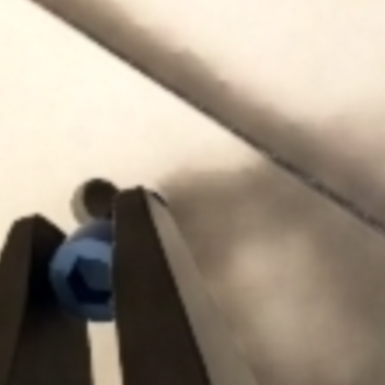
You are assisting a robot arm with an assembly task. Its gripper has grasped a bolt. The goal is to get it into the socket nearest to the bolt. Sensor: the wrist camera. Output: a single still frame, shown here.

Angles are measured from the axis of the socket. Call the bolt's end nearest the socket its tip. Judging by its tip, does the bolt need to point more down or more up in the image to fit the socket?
down

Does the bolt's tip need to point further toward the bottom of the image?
Yes

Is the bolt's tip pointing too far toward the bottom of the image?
No

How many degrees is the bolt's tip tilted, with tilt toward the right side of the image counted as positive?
10.8°

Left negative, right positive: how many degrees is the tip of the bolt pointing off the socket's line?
10.8°

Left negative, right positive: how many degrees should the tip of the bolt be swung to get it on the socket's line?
-10.8°

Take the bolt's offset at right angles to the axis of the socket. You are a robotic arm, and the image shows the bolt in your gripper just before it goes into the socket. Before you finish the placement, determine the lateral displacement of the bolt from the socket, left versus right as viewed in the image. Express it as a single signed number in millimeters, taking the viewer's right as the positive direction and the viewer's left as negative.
+8 mm

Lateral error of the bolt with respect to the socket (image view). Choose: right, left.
Right

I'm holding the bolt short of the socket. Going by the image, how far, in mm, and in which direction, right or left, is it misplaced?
8 mm, right
